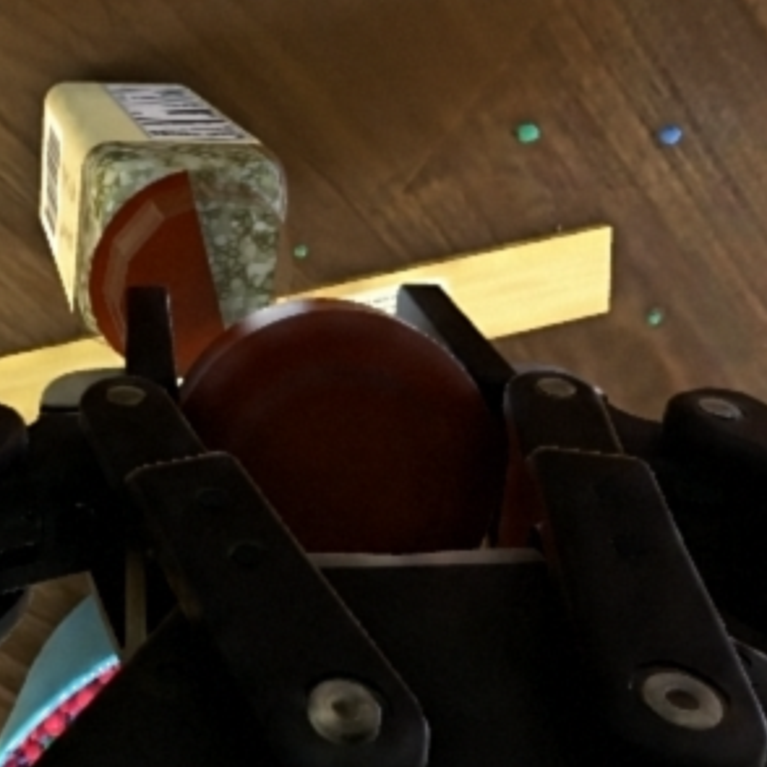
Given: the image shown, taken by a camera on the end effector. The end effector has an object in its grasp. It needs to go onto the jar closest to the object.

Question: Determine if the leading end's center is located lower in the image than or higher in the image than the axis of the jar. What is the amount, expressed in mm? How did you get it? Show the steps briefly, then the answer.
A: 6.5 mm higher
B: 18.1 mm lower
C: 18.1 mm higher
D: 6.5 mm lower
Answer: Leading end at (317, 451), jar at (216, 294)
Gap along the axis ≈ 43.4 mm
Pushed straight on, it lands at (228, 326)
Its miss has a component of 32.6 px down in the image
Scale that way ≈ 5.01 px/mm
Offset = 32.6 / 5.01 = 6.5 mm
So: D
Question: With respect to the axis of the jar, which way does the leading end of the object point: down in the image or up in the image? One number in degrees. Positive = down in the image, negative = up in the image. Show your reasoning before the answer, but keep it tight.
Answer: Leading end at (317, 451)
10 mm back along its center line: (332, 473)
If it were straight, that would be at (345, 490)
The difference has a component of 16.5 px up in the image
At about 6.48 px/mm, that's 16.5 / 6.48 = 2.5 mm
Its tail end leans asin(2.5 / 10) = 14° that way, so its leading end points down in the image
So: 14
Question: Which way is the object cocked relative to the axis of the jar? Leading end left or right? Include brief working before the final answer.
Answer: Leading end at (317, 451)
10 mm back along its center line: (332, 473)
If it were straight, that would be at (345, 490)
The difference has a component of 12.6 px left
At about 7.06 px/mm, that's 12.6 / 7.06 = 1.8 mm
Its tail end leans asin(1.8 / 10) = 10° that way, so its leading end points right
So: Right
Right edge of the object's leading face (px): (470, 440)
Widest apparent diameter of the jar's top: 211 px
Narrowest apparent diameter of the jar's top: 185 px
